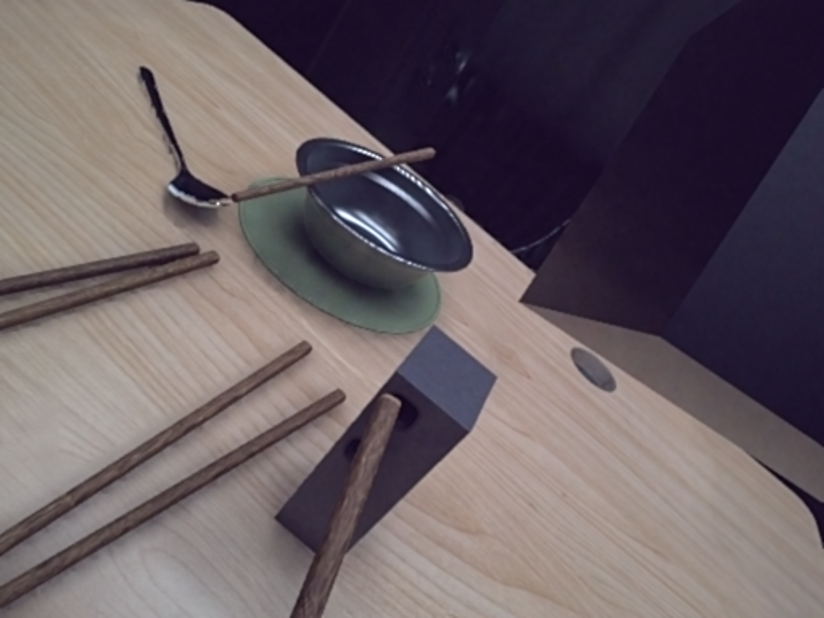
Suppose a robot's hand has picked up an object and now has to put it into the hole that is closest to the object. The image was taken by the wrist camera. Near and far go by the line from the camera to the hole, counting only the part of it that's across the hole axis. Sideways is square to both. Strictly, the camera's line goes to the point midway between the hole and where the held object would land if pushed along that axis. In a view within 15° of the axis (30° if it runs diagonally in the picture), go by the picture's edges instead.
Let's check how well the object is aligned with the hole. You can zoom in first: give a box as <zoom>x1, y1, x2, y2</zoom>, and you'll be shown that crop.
<zoom>290, 320, 460, 490</zoom>
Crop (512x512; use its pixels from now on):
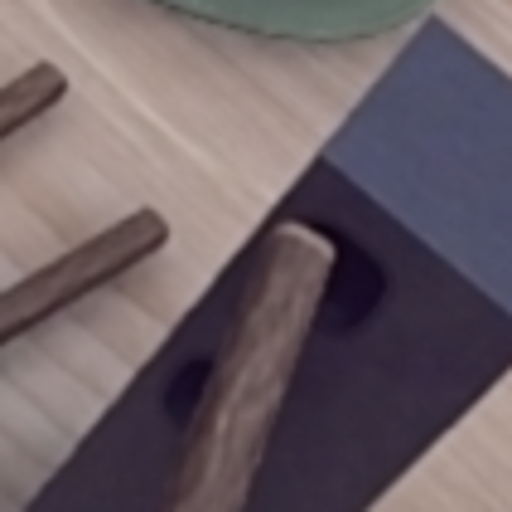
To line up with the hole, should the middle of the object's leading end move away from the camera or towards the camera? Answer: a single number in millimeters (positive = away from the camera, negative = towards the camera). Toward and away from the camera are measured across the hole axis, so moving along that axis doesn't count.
5
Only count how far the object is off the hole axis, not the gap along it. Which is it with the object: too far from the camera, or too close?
Too close to the camera, 5 mm.
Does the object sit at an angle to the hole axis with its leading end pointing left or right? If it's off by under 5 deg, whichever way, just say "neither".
Left
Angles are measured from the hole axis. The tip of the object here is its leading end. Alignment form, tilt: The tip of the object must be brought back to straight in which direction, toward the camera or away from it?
The tip must be brought back 8° away from the camera.
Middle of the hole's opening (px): (329, 277)
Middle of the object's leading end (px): (298, 248)
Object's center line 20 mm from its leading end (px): (244, 388)
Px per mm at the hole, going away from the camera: 7.0
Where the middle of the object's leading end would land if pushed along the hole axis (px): (318, 221)
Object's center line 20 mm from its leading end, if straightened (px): (221, 351)
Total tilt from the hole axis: 14 deg
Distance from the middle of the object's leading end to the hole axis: 7 mm
